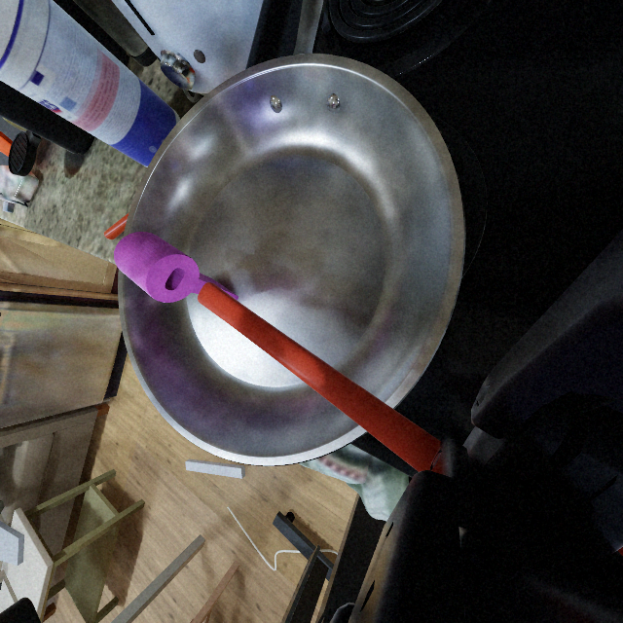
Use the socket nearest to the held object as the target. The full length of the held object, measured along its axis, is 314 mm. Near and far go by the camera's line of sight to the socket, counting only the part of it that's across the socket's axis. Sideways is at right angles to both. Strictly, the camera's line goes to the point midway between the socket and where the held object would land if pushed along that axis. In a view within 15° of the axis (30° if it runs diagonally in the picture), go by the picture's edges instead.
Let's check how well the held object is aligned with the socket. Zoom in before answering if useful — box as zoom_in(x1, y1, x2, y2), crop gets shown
zoom_in(120, 210, 270, 360)
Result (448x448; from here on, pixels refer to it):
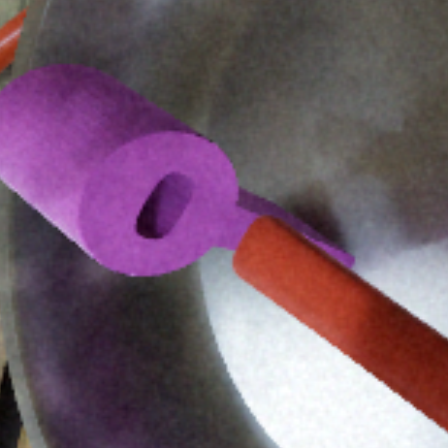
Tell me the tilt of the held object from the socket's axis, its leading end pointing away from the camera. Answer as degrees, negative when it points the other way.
9.8
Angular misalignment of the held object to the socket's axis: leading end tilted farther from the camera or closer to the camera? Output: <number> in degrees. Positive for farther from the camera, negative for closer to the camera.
9.8
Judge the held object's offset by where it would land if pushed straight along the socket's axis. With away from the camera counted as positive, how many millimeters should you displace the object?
-6.2 mm
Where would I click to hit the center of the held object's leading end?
[249, 240]
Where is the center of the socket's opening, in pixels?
[165, 206]
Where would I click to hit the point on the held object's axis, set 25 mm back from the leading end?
[305, 280]
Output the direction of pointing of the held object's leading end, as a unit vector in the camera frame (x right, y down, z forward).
[-0.75, -0.41, 0.52]
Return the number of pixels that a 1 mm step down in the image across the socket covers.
4.2
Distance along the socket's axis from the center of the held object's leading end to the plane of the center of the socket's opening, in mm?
21.2 mm
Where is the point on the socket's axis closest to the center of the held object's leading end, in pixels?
[217, 245]
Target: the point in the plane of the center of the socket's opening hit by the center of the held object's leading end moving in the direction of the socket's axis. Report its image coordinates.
[197, 203]
